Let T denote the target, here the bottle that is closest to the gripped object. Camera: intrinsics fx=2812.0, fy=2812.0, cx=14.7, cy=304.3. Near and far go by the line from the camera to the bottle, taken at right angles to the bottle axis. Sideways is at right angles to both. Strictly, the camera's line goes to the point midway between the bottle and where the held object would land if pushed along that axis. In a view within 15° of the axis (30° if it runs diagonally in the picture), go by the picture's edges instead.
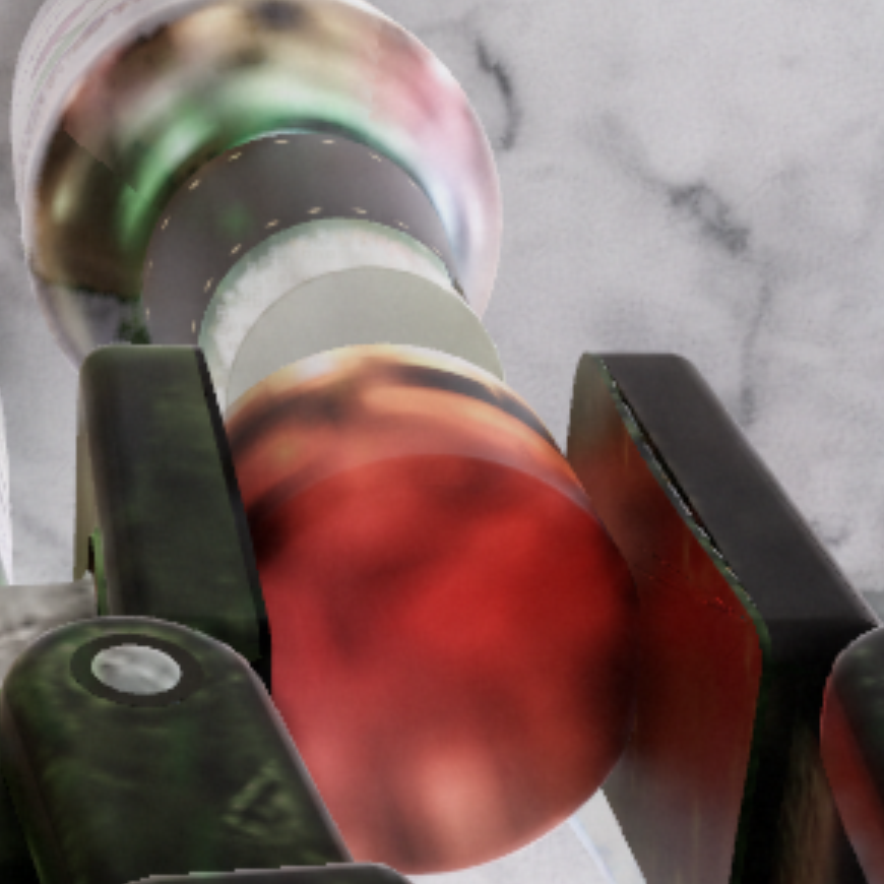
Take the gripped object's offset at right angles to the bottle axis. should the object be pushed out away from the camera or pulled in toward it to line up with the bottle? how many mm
pushed out away from the camera, 3.6 mm
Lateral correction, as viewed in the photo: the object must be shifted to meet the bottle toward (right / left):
Right
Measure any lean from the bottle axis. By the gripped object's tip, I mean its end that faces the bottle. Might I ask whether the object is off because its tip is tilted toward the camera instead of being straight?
Yes
